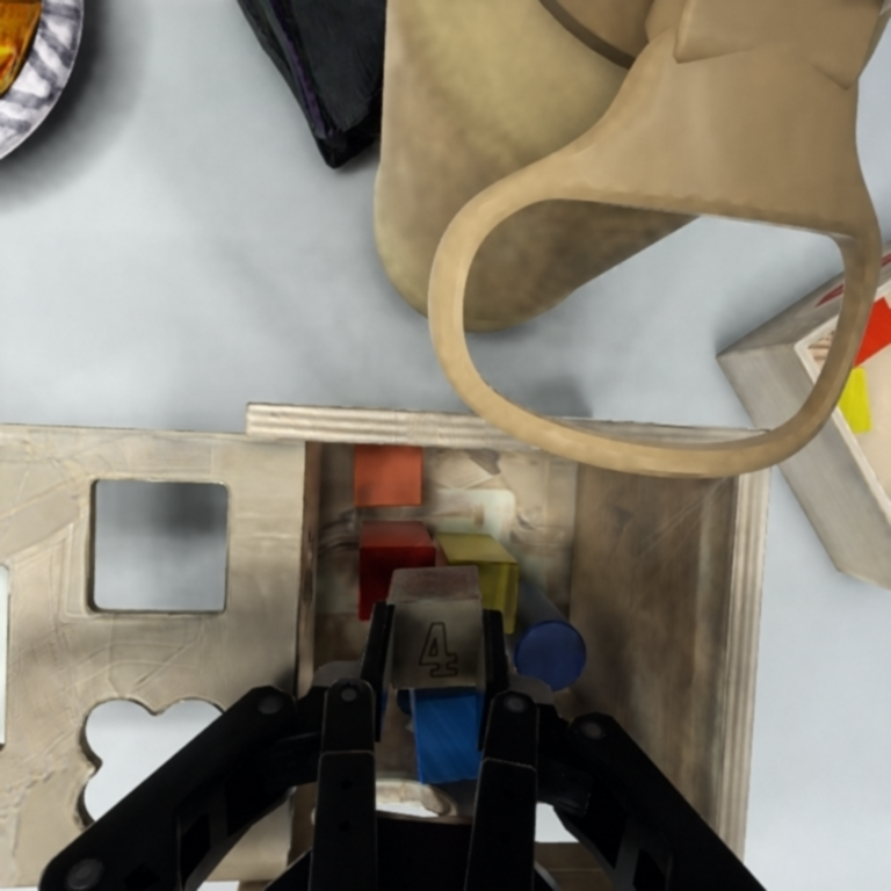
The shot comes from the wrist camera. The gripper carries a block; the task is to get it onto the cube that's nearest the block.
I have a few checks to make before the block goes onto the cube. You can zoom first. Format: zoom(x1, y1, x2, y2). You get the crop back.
zoom(310, 490, 530, 710)
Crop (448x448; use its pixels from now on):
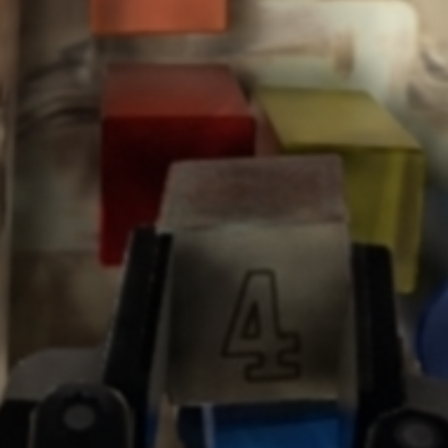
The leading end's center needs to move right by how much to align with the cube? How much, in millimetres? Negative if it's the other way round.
-12.4
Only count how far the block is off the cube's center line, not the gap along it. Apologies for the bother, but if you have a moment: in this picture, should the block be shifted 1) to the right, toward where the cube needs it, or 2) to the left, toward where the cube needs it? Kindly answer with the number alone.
2
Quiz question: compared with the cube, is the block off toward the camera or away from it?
Away from it
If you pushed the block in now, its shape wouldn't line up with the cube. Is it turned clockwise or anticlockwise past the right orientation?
It's turned anticlockwise past it.
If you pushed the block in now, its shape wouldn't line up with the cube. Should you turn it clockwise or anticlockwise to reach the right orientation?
Turn it clockwise.
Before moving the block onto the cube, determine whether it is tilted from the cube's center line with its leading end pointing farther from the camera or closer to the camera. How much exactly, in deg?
5° closer
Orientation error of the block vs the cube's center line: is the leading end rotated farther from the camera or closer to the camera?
Closer
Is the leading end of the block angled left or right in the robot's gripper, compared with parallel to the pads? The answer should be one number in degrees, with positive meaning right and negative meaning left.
-1
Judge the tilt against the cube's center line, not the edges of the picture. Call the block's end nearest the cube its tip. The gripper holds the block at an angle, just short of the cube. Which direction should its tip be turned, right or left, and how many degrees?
Left, 8 degrees
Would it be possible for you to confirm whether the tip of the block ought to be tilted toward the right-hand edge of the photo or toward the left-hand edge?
It ought to be tilted toward the left-hand edge.
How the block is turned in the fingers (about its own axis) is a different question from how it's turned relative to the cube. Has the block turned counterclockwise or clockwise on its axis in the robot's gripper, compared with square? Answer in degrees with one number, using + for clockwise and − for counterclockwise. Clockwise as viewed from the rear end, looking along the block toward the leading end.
-8
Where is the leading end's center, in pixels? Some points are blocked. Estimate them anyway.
(260, 236)
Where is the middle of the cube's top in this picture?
(177, 192)
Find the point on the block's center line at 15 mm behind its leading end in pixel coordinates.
(259, 276)
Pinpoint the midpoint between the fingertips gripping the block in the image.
(258, 280)
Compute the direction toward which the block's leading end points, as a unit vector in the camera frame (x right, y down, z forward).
[0.00, -0.18, 0.98]
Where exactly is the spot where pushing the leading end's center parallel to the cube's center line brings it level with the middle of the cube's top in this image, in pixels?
(249, 204)
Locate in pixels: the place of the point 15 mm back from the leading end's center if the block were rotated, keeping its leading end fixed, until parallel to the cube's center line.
(270, 265)
